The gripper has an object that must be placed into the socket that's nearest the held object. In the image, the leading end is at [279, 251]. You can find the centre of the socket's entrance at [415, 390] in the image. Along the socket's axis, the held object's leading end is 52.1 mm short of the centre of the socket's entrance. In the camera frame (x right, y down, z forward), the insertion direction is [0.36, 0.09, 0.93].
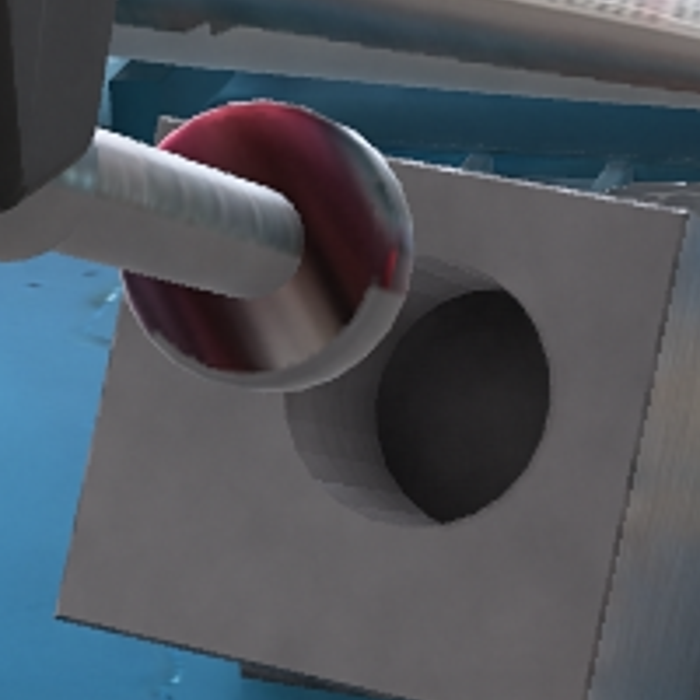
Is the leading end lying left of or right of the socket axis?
right

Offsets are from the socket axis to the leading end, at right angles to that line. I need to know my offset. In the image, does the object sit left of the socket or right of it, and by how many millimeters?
Right of it, 3.5 mm

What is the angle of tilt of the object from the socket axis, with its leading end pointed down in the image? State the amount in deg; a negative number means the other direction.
-1

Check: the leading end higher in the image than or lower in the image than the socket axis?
higher

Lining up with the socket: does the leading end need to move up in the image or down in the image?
down

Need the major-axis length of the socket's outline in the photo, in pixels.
274 px

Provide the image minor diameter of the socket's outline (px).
265 px

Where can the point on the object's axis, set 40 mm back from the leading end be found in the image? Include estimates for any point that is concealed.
[91, 194]

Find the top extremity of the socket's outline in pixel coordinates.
[414, 254]

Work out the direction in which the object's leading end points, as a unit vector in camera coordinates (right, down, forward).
[0.35, 0.07, 0.93]

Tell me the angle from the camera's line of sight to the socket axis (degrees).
15°

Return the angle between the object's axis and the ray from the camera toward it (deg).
17°

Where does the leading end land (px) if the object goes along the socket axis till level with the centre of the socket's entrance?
[455, 315]

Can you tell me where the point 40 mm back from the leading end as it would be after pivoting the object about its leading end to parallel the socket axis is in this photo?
[88, 182]
